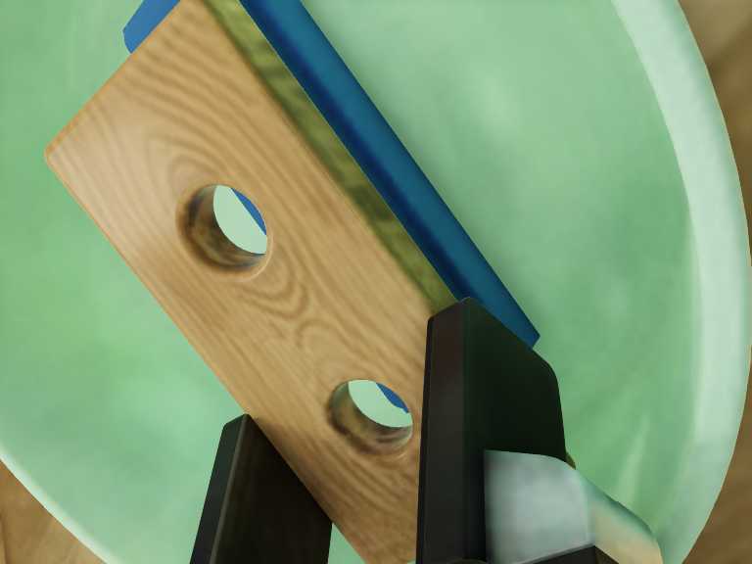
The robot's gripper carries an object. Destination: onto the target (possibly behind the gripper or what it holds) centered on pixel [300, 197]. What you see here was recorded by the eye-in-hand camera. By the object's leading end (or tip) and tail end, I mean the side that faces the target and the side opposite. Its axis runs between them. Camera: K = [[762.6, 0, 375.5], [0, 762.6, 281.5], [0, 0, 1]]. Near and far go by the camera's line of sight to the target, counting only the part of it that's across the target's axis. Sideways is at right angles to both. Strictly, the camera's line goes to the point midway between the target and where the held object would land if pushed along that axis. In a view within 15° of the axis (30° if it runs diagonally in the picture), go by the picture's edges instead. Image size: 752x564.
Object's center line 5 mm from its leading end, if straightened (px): (303, 312)
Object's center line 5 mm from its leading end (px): (306, 312)

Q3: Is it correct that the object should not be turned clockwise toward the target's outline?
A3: Yes
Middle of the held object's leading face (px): (320, 298)

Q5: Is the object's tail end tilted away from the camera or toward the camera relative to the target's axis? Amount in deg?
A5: 8° toward

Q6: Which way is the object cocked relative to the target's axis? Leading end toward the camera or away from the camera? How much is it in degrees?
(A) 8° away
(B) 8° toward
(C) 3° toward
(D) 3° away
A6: A
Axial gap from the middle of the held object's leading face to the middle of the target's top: 19.1 mm

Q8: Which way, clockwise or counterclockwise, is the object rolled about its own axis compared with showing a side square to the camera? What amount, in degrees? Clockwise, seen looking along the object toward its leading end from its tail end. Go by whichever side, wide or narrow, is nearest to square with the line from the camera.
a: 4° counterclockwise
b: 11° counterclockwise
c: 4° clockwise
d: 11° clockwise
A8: d
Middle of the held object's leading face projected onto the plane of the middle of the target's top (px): (376, 251)

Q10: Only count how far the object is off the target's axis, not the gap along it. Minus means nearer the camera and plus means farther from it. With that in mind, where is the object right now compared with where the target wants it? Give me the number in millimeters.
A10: -7.3 mm

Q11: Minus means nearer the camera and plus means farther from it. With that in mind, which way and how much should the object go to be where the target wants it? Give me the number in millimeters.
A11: +7.3 mm
